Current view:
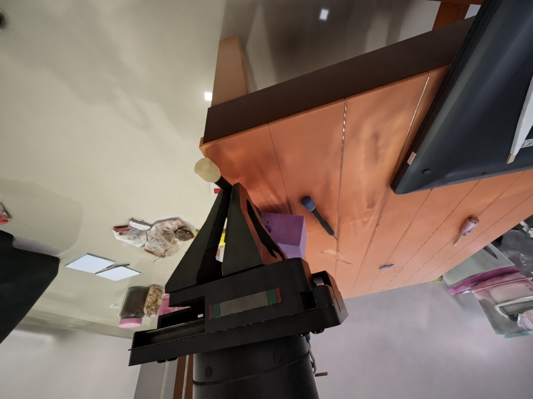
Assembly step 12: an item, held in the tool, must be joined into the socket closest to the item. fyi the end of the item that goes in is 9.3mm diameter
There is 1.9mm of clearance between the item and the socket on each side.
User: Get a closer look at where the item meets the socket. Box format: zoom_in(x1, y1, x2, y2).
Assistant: zoom_in(220, 160, 320, 260)
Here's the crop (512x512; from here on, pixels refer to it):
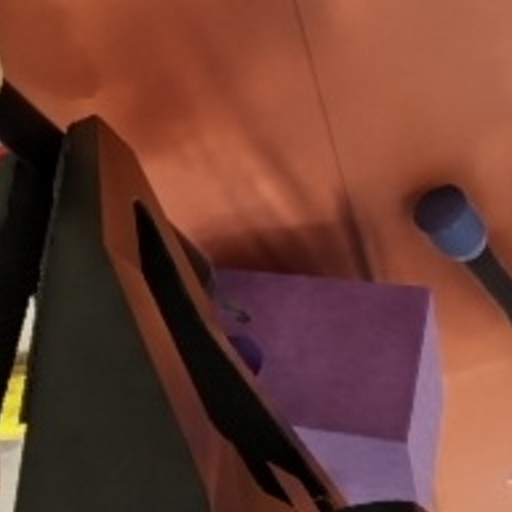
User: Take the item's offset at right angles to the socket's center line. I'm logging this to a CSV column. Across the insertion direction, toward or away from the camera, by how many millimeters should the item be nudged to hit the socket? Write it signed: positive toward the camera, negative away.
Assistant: 6.7
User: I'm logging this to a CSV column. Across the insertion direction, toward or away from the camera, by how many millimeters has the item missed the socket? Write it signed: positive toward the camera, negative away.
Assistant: -6.7
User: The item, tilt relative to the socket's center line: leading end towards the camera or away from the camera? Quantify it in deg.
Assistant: away, 5.8 degrees
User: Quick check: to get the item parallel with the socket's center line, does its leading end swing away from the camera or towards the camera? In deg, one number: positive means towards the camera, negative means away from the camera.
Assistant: 5.8
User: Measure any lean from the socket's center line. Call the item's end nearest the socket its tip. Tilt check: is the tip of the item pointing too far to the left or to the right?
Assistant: right
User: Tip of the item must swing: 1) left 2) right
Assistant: 1
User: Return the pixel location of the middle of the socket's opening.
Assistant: [232, 362]
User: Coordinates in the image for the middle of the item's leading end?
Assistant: [249, 322]
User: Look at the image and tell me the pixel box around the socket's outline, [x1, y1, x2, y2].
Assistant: [202, 335, 262, 390]
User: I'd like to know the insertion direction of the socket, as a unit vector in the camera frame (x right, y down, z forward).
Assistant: [0.21, 0.62, 0.76]
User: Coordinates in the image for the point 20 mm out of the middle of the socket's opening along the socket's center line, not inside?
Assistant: [210, 312]
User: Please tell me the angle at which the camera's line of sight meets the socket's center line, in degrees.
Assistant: 32.1 degrees
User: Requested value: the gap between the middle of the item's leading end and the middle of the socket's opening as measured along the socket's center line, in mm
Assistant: 1.4 mm
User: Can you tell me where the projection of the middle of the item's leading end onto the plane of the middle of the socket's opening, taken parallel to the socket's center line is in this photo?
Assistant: [250, 325]
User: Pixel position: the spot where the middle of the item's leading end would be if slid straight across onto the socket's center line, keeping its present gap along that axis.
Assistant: [231, 359]
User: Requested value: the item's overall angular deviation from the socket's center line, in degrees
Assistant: 15.3 degrees
